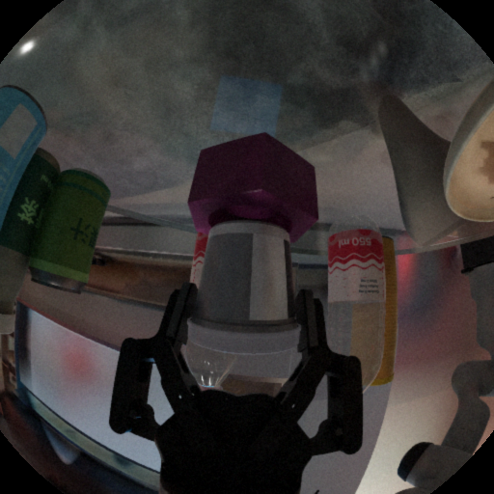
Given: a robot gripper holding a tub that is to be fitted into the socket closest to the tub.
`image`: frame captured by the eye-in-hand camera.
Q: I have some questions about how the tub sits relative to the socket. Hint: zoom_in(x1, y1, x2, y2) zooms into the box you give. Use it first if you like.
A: zoom_in(130, 120, 360, 350)
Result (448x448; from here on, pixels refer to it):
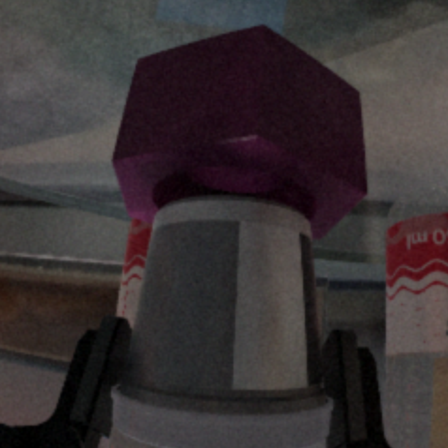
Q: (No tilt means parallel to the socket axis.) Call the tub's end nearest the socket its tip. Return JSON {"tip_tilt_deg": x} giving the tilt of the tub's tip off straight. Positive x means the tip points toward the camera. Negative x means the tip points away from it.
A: {"tip_tilt_deg": 5.4}
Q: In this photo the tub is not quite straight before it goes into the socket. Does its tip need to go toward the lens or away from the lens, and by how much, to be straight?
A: Away from the lens, 5.4°
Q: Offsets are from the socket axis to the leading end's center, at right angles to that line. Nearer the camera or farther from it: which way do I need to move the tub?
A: Farther from it.
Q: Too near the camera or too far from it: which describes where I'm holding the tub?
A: Too near the camera.
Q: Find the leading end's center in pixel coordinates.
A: [232, 219]
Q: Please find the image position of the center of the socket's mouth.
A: [233, 206]
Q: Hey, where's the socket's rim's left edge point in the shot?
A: [152, 199]
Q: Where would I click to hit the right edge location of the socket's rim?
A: [315, 214]
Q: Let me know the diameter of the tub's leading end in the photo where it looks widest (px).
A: 151
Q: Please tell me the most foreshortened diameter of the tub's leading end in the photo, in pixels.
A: 42
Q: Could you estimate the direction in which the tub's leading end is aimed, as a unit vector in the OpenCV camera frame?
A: [0.06, -0.98, 0.21]
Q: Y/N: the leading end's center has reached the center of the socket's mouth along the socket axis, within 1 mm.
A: No
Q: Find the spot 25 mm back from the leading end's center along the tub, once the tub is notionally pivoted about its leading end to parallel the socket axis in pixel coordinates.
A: [226, 292]
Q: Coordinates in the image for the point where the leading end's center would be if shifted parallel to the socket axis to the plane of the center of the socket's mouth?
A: [235, 193]
